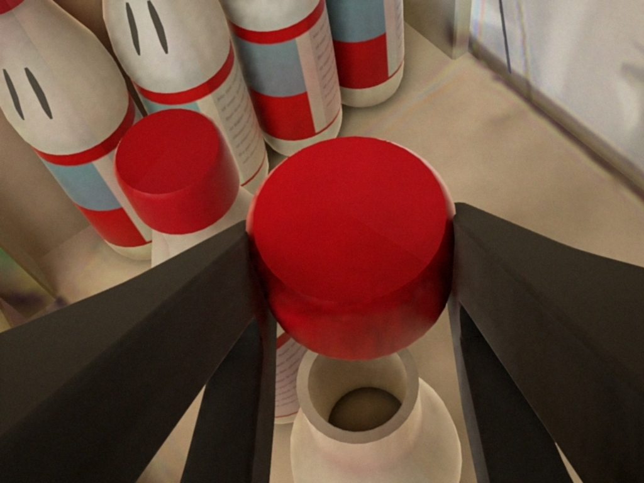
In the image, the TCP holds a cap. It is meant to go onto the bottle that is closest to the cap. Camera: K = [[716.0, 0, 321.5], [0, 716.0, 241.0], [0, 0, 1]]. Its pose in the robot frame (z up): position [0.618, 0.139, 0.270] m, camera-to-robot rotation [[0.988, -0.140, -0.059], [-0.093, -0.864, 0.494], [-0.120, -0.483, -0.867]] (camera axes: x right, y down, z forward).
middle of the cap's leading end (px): (356, 270)
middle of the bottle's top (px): (357, 381)
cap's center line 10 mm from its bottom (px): (351, 232)
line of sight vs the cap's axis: 27 degrees
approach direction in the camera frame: [0.12, 0.48, 0.87]
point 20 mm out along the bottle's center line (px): (346, 339)
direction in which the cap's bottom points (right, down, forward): [0.11, 0.49, 0.87]
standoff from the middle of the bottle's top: 35.0 mm
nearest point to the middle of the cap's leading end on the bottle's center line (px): (336, 297)
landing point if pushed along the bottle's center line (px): (372, 360)
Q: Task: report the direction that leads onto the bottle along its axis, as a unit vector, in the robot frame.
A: [0.00, 0.00, -1.00]
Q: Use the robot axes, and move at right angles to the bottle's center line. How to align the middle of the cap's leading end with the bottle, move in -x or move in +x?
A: -x
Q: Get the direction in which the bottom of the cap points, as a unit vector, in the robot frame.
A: [-0.01, 0.00, -1.00]
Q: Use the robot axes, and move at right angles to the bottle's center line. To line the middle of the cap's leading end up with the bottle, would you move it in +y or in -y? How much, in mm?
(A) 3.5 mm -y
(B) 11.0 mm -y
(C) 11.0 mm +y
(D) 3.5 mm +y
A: A
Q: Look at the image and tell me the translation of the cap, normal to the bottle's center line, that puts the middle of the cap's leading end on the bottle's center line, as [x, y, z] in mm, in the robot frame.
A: [-3.1, -3.5, 0.0]
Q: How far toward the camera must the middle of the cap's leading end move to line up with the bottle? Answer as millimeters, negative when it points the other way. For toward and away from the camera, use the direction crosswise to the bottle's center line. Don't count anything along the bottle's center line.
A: +3.2
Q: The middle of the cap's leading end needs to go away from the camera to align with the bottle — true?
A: no
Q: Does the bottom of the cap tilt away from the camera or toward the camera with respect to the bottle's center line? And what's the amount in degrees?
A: 0 degrees
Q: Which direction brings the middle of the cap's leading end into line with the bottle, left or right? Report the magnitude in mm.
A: left, 3.4 mm
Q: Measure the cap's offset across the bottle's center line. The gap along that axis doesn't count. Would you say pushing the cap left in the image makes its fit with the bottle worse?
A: No
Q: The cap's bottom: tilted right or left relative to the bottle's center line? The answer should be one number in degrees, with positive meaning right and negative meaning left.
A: -1
